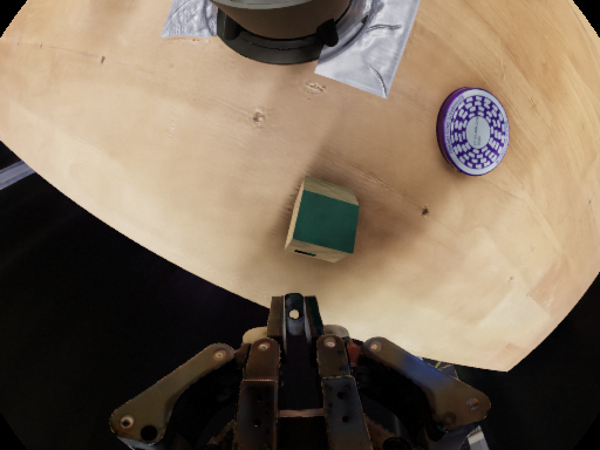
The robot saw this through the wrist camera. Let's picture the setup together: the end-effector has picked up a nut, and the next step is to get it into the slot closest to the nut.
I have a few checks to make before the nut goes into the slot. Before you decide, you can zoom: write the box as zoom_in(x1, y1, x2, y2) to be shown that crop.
zoom_in(240, 220, 370, 350)
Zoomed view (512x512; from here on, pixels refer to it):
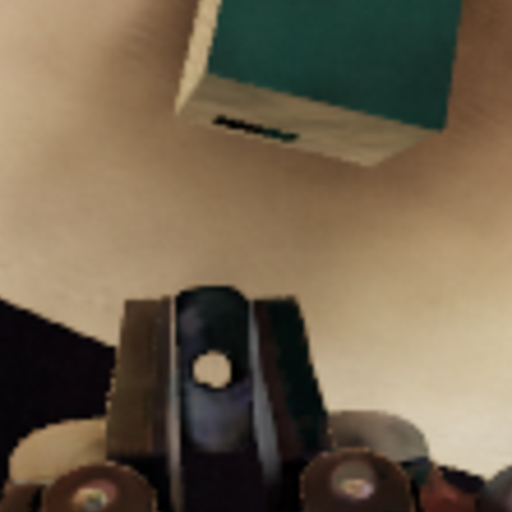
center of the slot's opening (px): (255, 129)
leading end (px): (207, 286)
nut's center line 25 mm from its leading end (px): (216, 447)
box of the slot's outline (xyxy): [211, 115, 301, 143]
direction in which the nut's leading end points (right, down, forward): [-0.05, -0.95, 0.32]
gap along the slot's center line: 25.3 mm
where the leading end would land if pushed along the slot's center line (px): (241, 130)
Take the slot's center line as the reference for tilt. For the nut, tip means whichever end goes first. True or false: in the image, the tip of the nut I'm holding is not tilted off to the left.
False
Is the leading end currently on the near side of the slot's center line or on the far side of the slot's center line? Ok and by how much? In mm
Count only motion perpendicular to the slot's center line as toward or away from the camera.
Can't tell exactly from this view: somewhere between 0.0 mm and 14.0 mm to the far side. I'd look again from closer, or from another side.
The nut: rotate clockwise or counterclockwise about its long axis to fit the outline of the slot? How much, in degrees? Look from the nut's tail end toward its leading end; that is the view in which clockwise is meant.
Hard to tell from this view: probably between 20 degrees clockwise and 8 degrees counterclockwise. A closer look or another angle would help.
